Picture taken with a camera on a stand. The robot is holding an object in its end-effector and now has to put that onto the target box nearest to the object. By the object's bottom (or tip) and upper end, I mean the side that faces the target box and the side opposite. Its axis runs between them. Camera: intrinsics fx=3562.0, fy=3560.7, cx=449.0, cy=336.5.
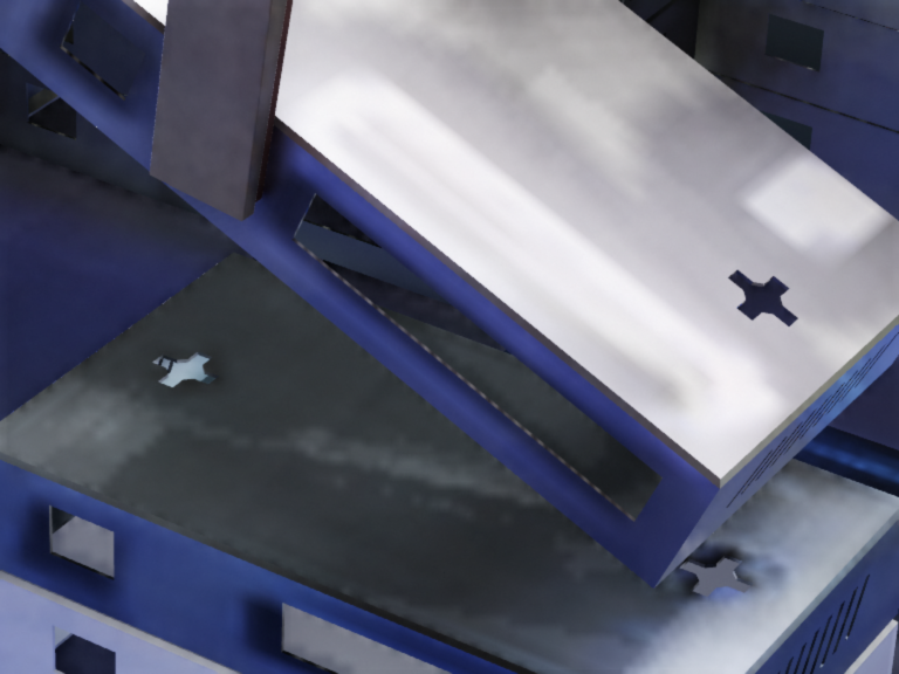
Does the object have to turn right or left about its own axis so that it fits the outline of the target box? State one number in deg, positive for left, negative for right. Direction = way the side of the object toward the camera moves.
-1
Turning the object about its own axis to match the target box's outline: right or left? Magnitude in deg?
1 degree right
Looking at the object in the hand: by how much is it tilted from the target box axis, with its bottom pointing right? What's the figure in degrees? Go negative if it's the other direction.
-20
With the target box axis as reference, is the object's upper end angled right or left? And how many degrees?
20 degrees right
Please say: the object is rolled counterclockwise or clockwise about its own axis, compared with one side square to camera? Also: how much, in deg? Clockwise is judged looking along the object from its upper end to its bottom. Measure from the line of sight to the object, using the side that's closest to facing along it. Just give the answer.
17 degrees clockwise
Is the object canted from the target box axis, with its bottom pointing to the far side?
Yes
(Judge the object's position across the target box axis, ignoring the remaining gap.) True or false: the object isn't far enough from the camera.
True
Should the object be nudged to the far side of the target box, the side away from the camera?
Yes
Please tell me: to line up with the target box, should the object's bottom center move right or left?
Right
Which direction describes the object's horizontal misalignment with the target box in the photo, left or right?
Left
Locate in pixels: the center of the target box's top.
(438, 470)
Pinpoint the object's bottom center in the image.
(438, 194)
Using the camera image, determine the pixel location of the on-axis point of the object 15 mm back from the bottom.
(469, 138)
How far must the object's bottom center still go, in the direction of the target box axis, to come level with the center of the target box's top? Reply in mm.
66 mm
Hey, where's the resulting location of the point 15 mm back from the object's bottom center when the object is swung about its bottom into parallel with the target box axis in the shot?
(442, 124)
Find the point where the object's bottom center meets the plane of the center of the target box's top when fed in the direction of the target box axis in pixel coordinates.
(424, 487)
